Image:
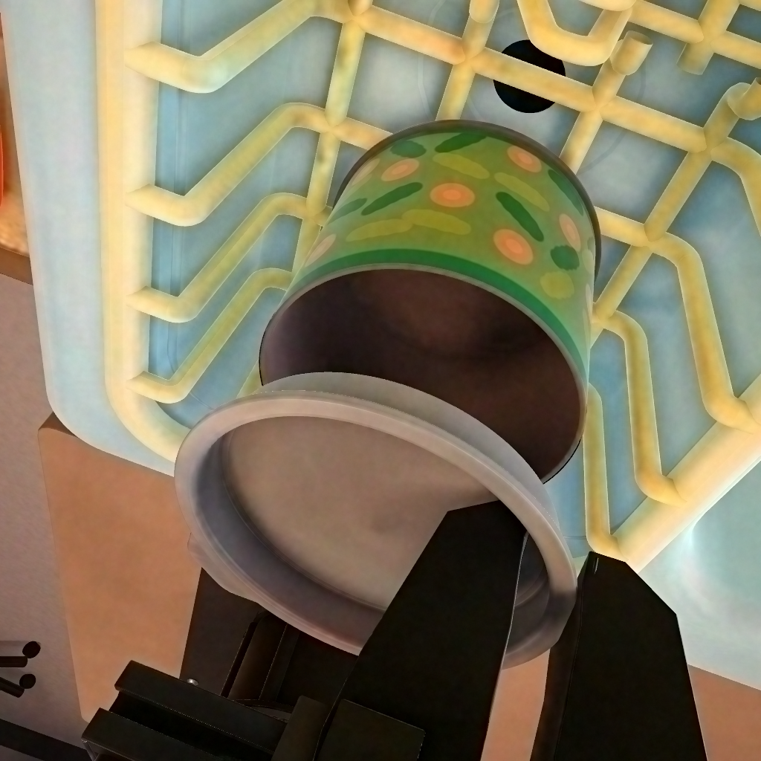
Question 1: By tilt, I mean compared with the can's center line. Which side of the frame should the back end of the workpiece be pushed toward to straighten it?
Right
